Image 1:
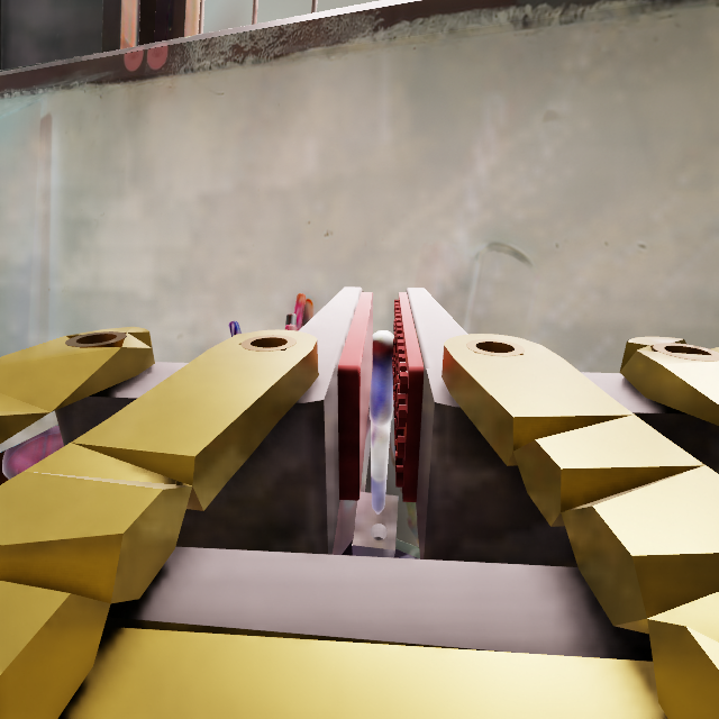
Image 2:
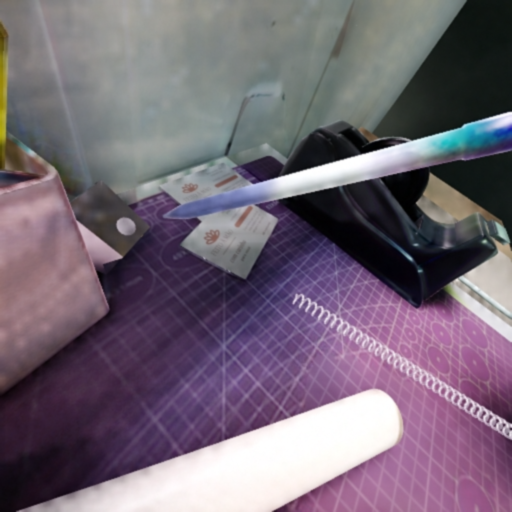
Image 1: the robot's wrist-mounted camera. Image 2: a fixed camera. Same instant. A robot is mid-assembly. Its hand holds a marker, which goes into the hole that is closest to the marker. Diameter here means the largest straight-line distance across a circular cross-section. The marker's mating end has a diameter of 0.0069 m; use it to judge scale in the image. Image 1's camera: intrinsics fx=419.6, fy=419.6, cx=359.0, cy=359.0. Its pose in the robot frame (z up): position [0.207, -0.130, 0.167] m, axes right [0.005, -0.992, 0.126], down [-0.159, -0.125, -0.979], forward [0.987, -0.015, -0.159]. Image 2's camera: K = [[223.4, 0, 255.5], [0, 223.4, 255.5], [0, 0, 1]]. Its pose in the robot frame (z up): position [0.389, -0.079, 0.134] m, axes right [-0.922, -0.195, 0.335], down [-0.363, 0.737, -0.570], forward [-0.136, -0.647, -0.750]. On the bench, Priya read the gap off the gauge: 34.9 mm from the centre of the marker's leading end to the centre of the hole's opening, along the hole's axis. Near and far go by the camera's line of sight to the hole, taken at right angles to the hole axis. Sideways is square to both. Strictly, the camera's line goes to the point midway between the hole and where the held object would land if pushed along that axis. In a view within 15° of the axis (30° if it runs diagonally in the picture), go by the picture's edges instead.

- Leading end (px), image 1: (377, 513)
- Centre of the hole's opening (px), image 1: (378, 531)
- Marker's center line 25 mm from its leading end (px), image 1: (378, 498)
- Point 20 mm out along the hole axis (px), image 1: (380, 518)
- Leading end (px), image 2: (164, 216)
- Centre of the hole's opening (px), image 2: (126, 226)
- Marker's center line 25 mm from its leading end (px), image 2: (202, 207)
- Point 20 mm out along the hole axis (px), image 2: (144, 217)
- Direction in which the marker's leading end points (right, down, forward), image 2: [-0.86, 0.07, 0.51]
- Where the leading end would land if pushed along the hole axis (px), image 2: (129, 231)
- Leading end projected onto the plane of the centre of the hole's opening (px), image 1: (376, 536)

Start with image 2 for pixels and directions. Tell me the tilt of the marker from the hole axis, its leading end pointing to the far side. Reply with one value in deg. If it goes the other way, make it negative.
-1

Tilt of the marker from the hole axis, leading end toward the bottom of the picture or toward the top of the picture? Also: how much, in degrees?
6° up

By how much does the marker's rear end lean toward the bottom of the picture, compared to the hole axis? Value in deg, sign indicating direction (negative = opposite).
6

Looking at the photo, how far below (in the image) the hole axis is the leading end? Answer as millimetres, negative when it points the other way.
3

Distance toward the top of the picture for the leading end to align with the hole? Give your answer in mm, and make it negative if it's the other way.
3

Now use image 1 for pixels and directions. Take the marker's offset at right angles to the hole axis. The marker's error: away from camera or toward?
Toward the camera.

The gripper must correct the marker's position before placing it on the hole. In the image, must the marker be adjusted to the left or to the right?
To the right

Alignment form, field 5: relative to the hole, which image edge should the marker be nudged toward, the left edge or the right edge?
Right edge
